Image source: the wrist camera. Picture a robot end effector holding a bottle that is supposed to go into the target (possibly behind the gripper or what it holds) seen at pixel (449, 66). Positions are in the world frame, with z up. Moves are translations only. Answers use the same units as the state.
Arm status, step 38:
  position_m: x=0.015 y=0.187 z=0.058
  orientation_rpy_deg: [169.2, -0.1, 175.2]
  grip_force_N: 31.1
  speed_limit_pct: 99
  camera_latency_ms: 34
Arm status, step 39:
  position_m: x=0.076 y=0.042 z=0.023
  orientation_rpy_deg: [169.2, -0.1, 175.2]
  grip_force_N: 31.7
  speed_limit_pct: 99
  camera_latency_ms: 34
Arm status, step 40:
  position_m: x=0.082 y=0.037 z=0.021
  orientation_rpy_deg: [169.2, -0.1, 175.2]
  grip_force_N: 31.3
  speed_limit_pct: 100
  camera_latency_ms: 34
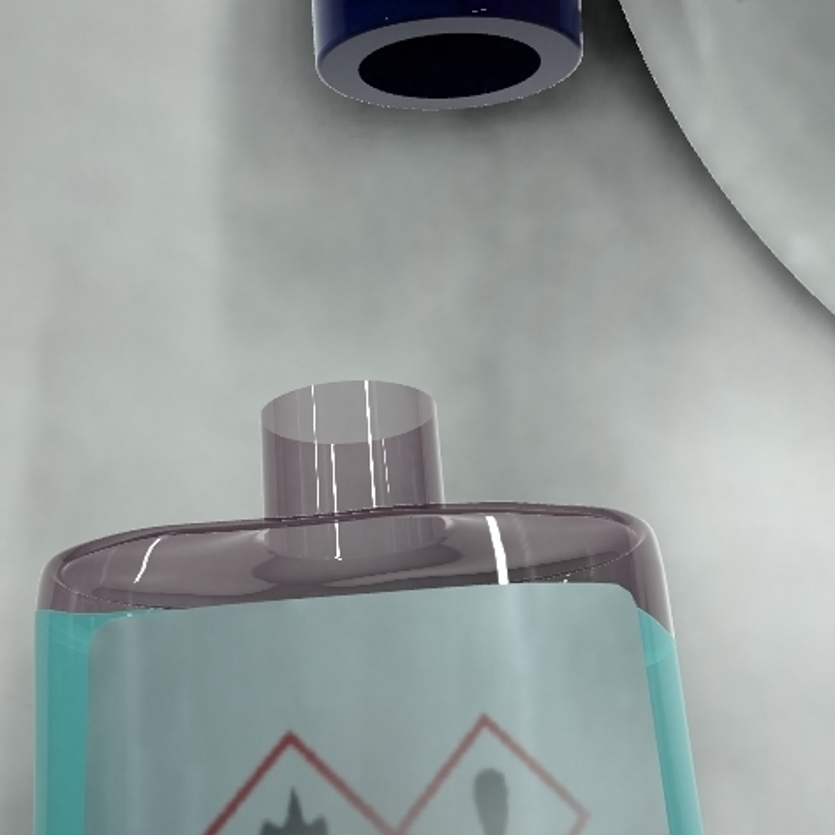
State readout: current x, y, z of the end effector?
x=0.082 y=0.037 z=0.021
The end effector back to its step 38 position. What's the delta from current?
x=-0.067 y=0.150 z=0.037
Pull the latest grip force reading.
31.3 N
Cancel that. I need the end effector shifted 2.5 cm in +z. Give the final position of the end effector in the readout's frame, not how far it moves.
x=0.082 y=0.037 z=0.046
